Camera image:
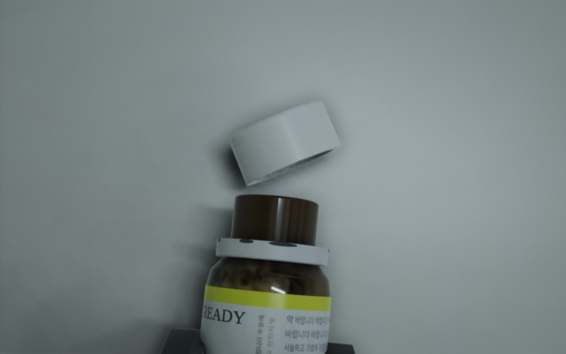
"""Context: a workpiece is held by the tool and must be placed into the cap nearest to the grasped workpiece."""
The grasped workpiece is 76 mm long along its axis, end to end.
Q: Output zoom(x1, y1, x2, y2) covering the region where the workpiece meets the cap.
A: zoom(120, 14, 460, 354)
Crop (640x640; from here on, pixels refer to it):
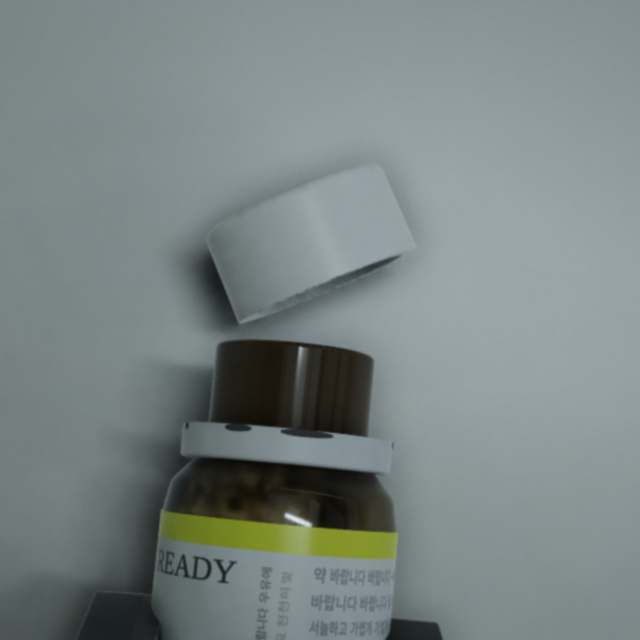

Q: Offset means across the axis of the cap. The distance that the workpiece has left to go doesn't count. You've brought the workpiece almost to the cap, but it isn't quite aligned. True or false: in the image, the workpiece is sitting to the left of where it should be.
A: True

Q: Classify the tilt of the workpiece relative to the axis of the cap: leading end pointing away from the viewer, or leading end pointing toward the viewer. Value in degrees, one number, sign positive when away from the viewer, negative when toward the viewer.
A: 7

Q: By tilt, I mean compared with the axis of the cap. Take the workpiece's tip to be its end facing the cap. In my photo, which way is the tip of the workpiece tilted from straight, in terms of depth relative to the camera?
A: Away from the camera

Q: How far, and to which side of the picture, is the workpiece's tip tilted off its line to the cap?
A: 28° to the right

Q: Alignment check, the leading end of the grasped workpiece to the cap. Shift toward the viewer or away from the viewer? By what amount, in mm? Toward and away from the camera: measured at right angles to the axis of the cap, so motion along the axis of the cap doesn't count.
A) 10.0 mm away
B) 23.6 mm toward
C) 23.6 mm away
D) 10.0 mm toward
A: A

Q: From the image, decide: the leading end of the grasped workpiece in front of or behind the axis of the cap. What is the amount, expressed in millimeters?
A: in front, 10.0 mm
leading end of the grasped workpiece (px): [295, 350]
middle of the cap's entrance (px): [328, 286]
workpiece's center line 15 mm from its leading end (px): [281, 496]
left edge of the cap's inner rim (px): [254, 317]
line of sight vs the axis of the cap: 87 deg
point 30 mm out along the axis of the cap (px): [432, 536]
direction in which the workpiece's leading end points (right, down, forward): [0.09, -0.98, 0.15]
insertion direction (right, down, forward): [-0.38, -0.92, 0.04]
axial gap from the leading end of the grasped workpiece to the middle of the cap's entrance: 5.4 mm
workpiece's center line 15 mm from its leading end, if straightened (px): [351, 485]
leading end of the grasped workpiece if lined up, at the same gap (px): [346, 330]
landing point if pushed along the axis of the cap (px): [275, 302]
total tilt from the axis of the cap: 28 deg
